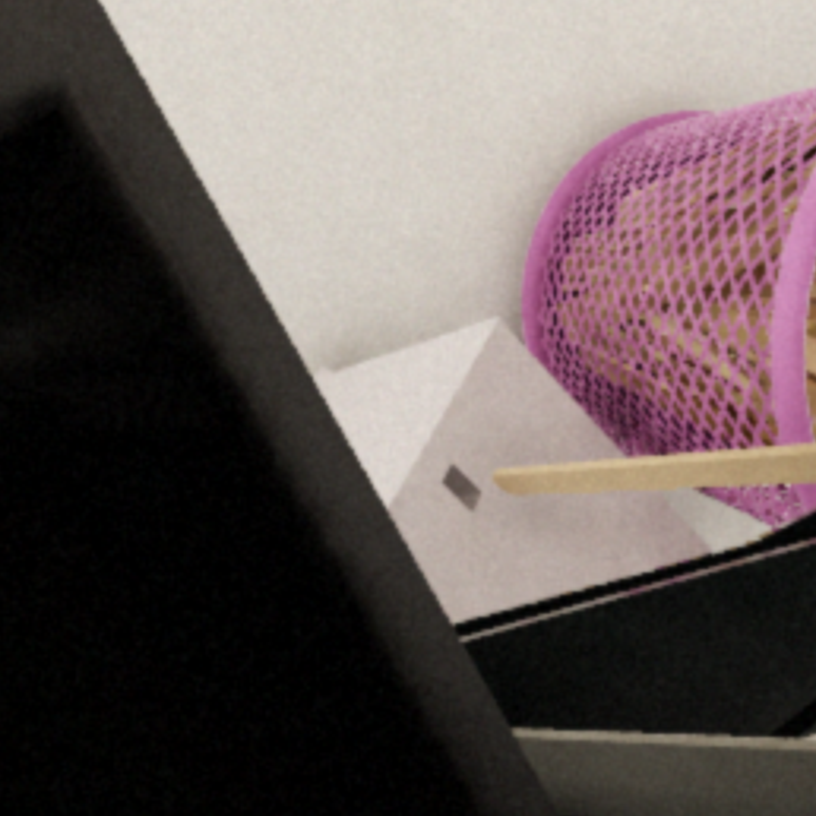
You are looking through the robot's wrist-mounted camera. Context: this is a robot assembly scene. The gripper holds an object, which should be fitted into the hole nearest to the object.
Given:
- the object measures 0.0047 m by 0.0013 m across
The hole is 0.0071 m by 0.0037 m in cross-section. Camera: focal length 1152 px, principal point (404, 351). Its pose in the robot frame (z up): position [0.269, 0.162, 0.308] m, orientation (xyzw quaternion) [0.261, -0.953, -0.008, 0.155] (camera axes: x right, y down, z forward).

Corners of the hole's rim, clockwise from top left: (452, 463), (482, 493), (472, 512), (441, 482)
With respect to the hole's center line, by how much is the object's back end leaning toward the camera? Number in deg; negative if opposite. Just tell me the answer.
10.7
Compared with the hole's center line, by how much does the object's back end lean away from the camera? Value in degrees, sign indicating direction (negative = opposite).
-10.7
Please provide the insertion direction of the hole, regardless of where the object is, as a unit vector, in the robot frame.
[0.16, 0.43, -0.89]
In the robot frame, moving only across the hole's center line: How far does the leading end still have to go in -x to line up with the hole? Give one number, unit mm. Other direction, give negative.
-2
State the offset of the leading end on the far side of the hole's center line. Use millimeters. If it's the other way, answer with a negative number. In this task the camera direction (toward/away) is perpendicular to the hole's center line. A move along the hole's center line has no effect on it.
3
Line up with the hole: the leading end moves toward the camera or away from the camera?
Toward
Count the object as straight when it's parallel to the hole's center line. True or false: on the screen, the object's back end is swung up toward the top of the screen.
False
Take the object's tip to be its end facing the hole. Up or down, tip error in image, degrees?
Up 3.3°
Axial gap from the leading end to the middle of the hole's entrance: 6 mm
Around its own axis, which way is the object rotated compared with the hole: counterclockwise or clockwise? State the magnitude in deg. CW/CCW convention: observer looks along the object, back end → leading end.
Hard to tell from this view: probably between 25.0° clockwise and 6.0° counterclockwise. I'd look again from closer, or from another side.
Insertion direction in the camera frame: [-0.60, 0.20, 0.77]
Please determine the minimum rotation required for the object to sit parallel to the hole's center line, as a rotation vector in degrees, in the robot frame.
[9, -7, -2]
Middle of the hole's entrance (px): (462, 487)
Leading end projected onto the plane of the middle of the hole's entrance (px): (475, 486)
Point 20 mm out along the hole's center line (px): (555, 471)
